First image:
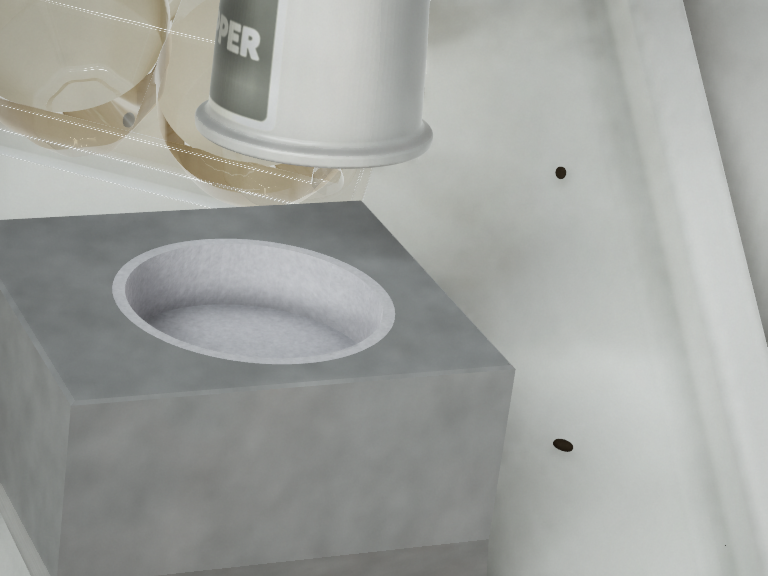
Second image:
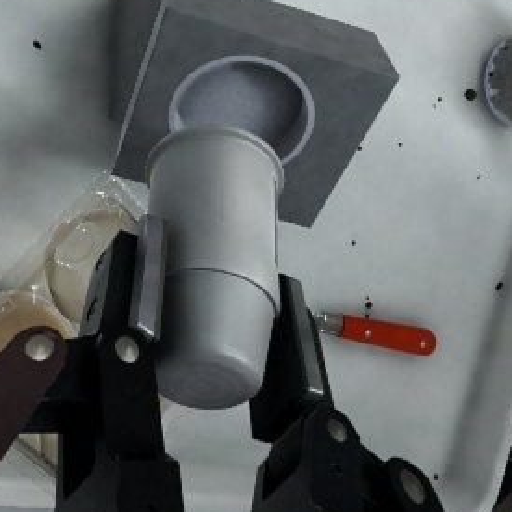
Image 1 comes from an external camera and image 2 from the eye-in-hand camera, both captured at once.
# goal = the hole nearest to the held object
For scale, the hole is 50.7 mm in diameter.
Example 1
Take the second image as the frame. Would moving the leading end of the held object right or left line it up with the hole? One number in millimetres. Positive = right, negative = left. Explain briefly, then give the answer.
Leading end at (213, 175), hole at (240, 120)
Gap along the axis ≈ 32.7 mm
Pushed straight in, it lands at (212, 120)
Its miss has a component of 28.0 px left
Scale that way ≈ 2.62 px/mm
Offset = 28.0 / 2.62 = 10.7 mm
Answer: +10.7
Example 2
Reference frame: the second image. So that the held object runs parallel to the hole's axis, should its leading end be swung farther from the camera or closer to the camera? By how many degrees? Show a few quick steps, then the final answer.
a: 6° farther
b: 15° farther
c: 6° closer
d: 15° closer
If it were straight, the held object would be seen about 39° from end-on
It's seen about 45° from end-on
Its rear end leans 45 - 39 = 6° farther from the camera, so its leading end points closer to the camera
Answer: a
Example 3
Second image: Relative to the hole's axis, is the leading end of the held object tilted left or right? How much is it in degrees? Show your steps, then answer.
Leading end at (213, 175)
50 mm back along its center line: (206, 308)
If it were straight, that would be at (216, 297)
The difference has a component of 10.7 px left
At about 3.78 px/mm, that's 10.7 / 3.78 = 2.8 mm
Its rear end leans asin(2.8 / 50) = 3° that way, so its leading end points right
Answer: 3° right
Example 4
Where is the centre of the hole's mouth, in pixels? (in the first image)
(254, 298)
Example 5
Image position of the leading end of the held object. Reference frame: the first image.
(313, 135)
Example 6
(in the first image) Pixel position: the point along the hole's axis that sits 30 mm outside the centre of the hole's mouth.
(269, 157)
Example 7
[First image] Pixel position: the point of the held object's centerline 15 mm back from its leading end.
(319, 60)
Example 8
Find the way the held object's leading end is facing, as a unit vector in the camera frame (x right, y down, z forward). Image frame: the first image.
[-0.09, 0.94, 0.33]
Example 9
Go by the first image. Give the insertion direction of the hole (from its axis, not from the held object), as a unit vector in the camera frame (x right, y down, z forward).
[-0.12, 0.90, 0.42]
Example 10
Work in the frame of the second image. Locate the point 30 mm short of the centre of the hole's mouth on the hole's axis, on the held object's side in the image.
(245, 169)
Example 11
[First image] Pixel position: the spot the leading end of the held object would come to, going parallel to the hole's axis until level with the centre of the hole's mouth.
(295, 287)
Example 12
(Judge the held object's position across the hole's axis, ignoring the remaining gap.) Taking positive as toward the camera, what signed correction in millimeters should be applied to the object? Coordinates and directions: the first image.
+7.4 mm
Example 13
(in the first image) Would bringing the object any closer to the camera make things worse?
No
